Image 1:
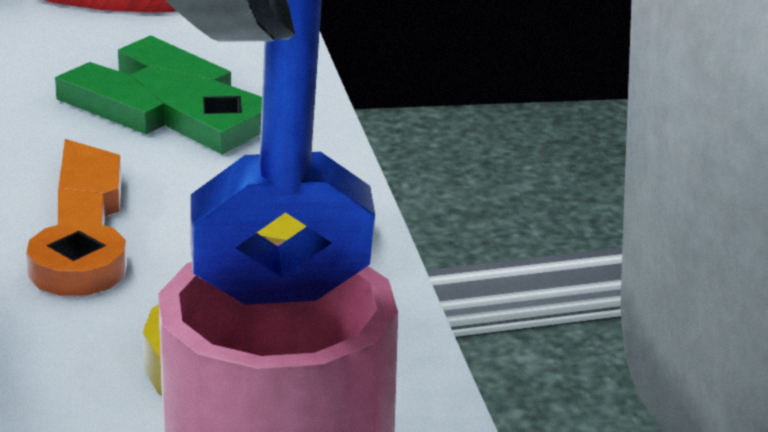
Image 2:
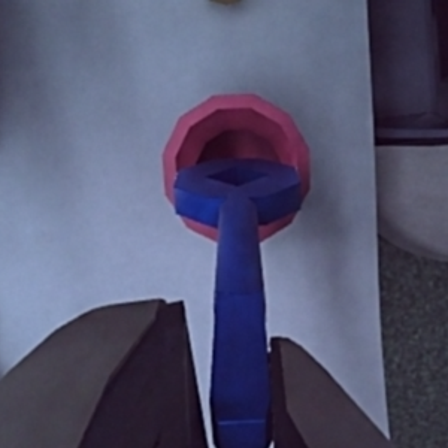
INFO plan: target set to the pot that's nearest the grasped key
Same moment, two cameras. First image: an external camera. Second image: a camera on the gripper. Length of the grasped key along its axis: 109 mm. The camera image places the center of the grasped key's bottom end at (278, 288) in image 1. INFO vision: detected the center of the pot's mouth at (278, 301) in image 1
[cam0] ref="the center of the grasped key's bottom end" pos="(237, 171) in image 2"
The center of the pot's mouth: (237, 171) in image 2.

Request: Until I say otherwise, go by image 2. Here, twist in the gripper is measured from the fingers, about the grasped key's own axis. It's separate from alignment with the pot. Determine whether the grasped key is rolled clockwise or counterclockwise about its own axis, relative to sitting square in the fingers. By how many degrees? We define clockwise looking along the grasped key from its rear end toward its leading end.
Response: Clockwise, 1.6°
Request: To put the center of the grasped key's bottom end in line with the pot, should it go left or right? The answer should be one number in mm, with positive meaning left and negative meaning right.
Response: +0.1
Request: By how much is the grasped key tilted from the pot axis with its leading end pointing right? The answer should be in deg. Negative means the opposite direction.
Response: -0.8
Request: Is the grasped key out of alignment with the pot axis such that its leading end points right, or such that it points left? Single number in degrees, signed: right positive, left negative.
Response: -0.8
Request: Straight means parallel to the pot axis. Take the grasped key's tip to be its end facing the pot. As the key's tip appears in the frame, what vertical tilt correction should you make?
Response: Tip tilted down
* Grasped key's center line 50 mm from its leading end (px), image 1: (288, 105)
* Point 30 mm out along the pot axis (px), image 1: (277, 167)
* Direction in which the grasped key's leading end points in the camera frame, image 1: [-0.07, 0.68, 0.73]
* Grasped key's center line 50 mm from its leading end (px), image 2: (238, 239)
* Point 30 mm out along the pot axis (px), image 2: (235, 170)
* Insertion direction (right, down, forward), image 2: [-0.04, -0.21, 0.98]
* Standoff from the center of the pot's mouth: 3.1 mm
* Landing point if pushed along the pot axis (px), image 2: (237, 171)
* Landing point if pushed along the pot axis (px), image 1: (278, 301)
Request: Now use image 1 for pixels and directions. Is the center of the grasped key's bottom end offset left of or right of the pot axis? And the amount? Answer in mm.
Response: Right, 0.1 mm
